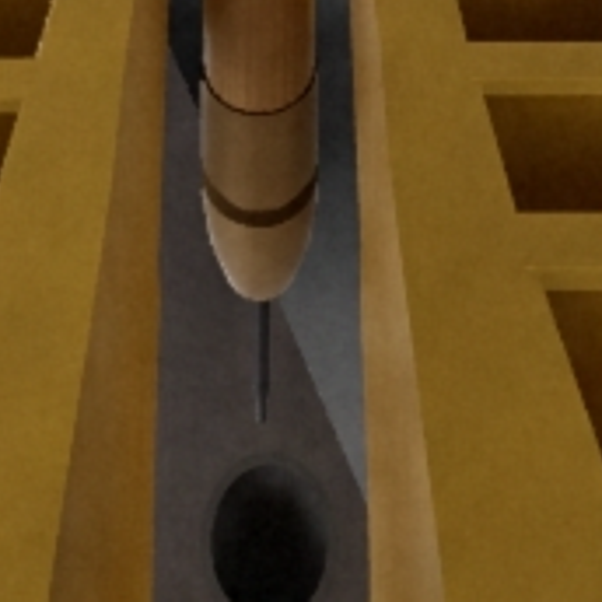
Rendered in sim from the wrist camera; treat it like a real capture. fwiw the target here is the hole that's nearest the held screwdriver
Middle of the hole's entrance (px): (269, 539)
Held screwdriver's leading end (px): (261, 419)
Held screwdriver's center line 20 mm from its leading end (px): (260, 209)
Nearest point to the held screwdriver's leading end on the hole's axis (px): (267, 429)
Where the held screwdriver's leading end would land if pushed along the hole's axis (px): (263, 530)
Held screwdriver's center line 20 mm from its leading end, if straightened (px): (258, 248)
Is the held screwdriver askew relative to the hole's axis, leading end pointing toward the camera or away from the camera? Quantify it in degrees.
8° toward
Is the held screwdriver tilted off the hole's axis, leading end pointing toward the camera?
Yes
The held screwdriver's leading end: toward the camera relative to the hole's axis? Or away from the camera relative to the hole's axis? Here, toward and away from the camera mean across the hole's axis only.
Away
